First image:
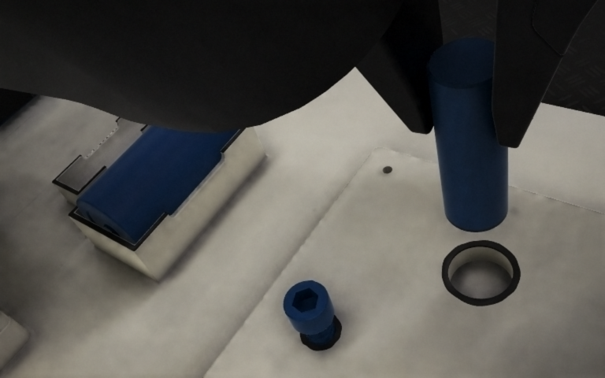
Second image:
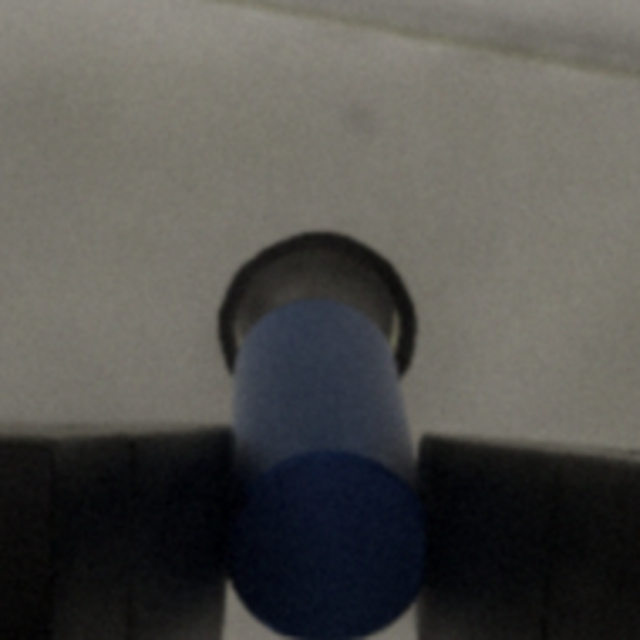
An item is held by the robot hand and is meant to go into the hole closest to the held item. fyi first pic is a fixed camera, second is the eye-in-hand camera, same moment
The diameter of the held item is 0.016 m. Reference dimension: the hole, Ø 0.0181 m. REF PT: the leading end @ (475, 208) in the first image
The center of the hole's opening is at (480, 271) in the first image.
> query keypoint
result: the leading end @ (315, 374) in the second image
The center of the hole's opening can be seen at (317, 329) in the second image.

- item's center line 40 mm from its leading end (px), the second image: (325, 513)
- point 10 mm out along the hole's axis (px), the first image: (478, 251)
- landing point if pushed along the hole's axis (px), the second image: (312, 307)
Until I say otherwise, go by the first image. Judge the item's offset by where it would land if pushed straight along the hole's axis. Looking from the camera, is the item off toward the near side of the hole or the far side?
Far side
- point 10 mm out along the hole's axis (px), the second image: (318, 354)
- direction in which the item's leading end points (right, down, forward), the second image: [-0.02, -0.27, 0.96]
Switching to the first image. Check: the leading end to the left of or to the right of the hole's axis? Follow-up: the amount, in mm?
right, 0.3 mm
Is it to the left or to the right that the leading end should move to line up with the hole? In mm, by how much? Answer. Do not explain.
left, 0.3 mm
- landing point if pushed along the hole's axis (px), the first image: (480, 263)
